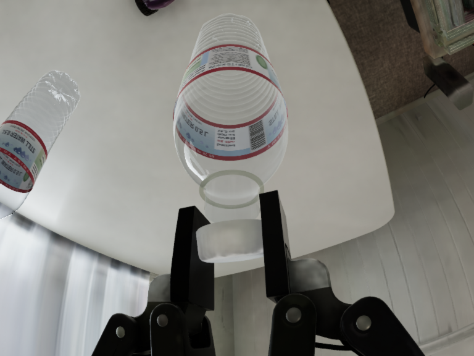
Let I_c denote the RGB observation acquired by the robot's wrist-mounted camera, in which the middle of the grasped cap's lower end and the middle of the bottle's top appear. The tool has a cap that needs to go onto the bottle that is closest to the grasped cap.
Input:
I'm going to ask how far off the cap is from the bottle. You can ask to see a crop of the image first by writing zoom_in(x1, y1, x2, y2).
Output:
zoom_in(170, 180, 270, 280)
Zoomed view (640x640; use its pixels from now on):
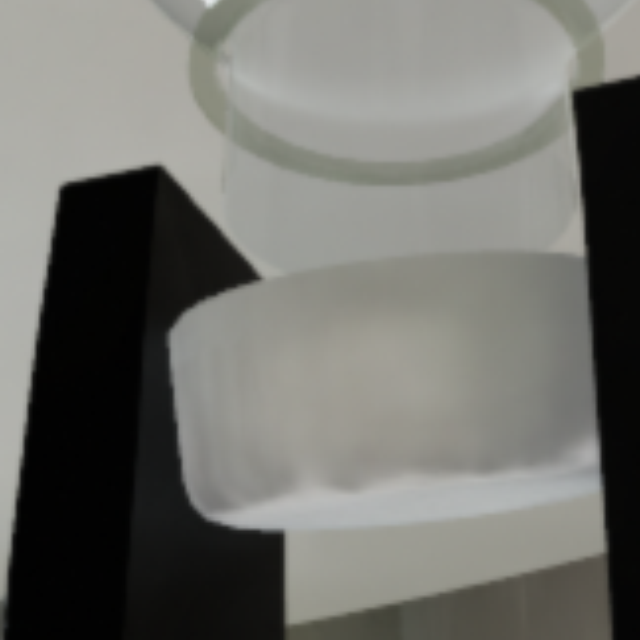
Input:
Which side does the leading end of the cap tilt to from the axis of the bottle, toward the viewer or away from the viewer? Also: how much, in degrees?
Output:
Toward, 14°
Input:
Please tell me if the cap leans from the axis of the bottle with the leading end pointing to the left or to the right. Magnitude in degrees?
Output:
Left, 5°
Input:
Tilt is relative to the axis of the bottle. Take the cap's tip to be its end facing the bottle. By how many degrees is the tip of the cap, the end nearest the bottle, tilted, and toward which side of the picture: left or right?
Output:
5° to the left
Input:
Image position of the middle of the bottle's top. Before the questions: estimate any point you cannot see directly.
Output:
x=400, y=210
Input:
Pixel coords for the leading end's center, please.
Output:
x=403, y=313
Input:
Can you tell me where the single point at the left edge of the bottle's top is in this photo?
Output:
x=220, y=213
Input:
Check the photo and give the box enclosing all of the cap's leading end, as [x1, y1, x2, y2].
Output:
[168, 248, 636, 362]
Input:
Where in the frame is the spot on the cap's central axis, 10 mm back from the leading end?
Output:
x=422, y=476
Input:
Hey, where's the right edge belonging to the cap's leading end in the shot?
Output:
x=635, y=286
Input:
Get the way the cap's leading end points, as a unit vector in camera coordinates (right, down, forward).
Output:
[-0.11, -0.91, 0.41]
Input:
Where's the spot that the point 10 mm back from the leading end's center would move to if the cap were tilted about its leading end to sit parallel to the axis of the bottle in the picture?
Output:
x=408, y=467
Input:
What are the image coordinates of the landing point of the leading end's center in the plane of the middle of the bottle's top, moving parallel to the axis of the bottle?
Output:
x=401, y=210
